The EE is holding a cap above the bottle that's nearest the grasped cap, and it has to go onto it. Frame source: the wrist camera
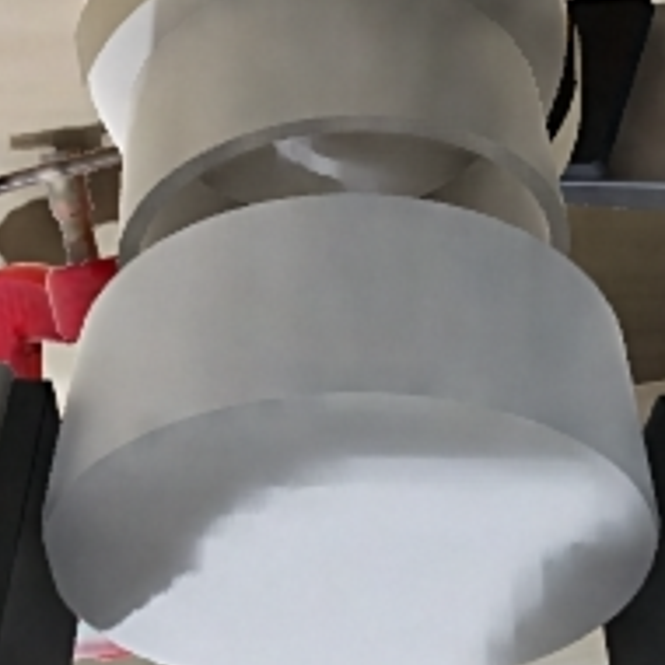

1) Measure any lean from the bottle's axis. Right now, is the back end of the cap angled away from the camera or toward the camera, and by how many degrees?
Toward the camera, 7 degrees
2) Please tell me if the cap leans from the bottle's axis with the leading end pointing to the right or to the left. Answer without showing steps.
Right
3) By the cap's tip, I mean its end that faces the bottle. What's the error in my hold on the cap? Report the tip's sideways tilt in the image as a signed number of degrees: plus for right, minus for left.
4°
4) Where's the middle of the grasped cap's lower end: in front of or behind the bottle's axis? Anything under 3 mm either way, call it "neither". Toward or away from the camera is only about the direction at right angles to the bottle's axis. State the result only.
neither
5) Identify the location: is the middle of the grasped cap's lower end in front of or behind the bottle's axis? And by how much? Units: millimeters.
0.4 mm behind
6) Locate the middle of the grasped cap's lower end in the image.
(355, 392)
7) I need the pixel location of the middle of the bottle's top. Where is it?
(349, 274)
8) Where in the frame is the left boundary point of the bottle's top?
(120, 296)
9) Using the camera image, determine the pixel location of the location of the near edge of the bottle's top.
(334, 115)
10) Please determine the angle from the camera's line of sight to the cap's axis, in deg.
53
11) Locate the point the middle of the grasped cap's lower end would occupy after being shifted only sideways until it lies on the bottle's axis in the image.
(360, 389)
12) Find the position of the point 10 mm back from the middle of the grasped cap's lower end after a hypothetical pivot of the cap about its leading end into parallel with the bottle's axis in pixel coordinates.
(364, 485)
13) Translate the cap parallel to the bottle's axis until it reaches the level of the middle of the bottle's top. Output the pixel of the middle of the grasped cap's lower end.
(344, 277)
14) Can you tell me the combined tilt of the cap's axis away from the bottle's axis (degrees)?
8
